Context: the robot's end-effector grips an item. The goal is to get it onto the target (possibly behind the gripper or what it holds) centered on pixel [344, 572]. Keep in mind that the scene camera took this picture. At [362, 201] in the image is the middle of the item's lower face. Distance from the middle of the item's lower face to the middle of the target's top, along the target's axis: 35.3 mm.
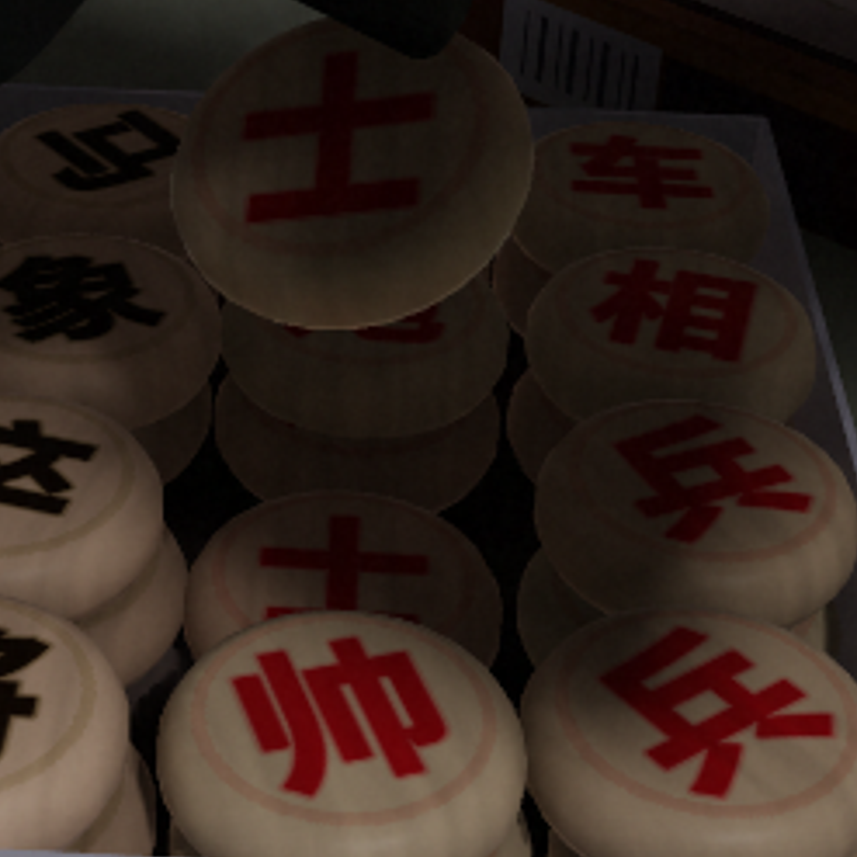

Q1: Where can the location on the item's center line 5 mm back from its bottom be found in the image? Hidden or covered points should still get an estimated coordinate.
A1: [347, 159]
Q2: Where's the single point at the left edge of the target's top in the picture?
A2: [194, 563]
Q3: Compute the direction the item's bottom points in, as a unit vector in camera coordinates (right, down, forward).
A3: [0.26, 0.56, 0.79]
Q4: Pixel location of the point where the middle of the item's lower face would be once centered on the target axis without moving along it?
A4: [364, 203]
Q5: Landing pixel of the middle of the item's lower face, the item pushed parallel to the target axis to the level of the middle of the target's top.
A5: [342, 570]
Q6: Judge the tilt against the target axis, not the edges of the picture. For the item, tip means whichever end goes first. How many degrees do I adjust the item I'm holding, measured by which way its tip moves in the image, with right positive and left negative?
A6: -15°
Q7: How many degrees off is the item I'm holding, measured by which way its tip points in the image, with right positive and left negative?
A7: 15°
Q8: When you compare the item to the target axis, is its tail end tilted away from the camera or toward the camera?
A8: toward
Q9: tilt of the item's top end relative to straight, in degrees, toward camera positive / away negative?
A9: +22°
